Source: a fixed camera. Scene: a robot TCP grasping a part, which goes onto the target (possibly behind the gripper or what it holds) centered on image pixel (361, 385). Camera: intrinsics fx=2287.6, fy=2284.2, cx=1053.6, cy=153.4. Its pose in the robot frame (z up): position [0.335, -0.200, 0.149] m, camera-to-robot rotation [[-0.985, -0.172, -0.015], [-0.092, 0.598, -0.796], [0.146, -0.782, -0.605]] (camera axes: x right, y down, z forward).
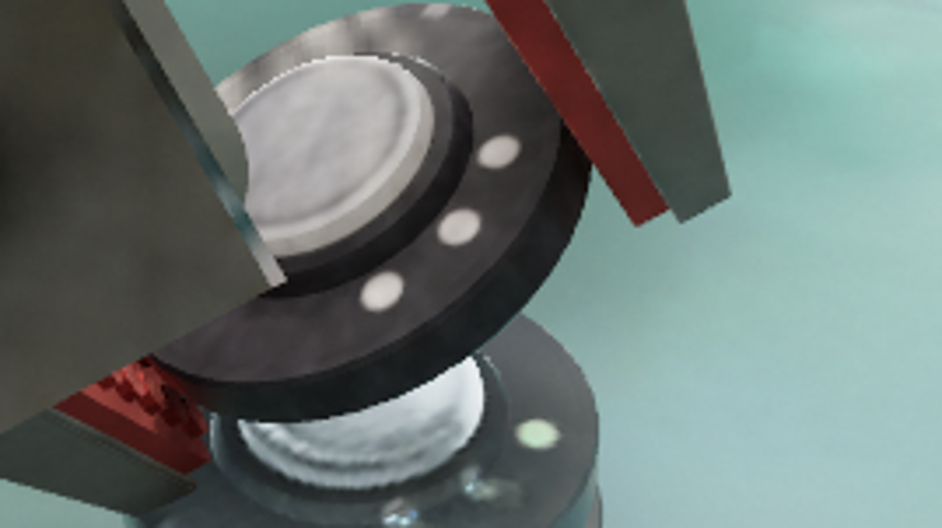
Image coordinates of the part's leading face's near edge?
[389, 406]
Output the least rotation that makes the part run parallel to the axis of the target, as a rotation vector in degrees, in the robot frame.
[14, -21, 0]
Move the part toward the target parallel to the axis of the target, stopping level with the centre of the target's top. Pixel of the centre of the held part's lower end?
[374, 339]
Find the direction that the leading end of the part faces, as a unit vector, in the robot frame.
[-0.36, -0.24, -0.90]
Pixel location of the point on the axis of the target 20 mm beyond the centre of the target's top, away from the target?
[351, 183]
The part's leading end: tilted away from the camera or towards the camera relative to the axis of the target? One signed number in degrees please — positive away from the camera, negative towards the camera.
6
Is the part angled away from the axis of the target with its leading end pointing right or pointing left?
Right
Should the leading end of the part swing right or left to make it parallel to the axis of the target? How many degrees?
25 degrees left
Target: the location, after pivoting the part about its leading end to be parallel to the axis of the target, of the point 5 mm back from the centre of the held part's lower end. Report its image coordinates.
[366, 172]
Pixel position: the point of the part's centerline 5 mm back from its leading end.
[337, 182]
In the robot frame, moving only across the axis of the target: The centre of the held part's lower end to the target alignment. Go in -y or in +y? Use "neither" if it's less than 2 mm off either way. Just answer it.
+y
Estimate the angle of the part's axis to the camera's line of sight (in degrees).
49
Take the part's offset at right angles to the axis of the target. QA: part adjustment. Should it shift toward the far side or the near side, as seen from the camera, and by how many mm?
Near side, 5.1 mm
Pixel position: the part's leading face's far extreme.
[350, 65]
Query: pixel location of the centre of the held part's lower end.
[368, 223]
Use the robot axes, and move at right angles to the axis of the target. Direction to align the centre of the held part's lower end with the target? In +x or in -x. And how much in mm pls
0.7 mm -x
